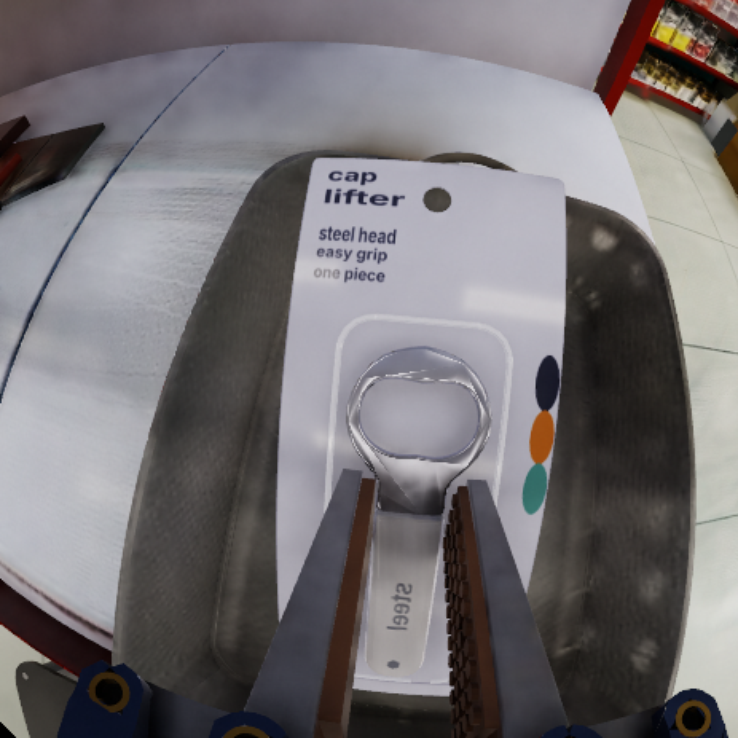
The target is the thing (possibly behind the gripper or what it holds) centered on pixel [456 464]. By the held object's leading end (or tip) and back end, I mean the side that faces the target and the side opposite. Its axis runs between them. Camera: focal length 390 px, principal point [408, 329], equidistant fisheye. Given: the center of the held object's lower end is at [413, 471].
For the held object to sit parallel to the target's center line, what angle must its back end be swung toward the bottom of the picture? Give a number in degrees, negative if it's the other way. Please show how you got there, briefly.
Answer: Leading end at [413, 471]
10 mm back along its center line: [413, 483]
If it were straight, that would be at [418, 467]
The difference has a component of 16.1 px toward the bottom of the picture
At about 4.35 px/mm, that's 16.1 / 4.35 = 3.7 mm
Its back end leans asin(3.7 / 10) = 22° that way, so its leading end points toward the top of the picture
Answer: -22

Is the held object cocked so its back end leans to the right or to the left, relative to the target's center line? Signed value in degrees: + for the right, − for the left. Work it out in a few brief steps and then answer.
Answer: Leading end at [413, 471]
10 mm back along its center line: [413, 483]
If it were straight, that would be at [418, 467]
The difference has a component of 5.3 px to the left
At about 4.43 px/mm, that's 5.3 / 4.43 = 1.2 mm
Its back end leans asin(1.2 / 10) = 7° that way, so its leading end points to the right
Answer: -7

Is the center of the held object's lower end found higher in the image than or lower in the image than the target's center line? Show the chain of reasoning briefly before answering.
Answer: Leading end at [413, 471], target at [456, 464]
Gap along the axis ≈ 41.8 mm
Pushed straight in, it lands at [400, 482]
Its miss has a component of 17.7 px toward the bottom of the picture
Scale that way ≈ 2.74 px/mm
Offset = 17.7 / 2.74 = 6.5 mm
Answer: lower
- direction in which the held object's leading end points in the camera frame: [0.03, 0.08, 1.00]
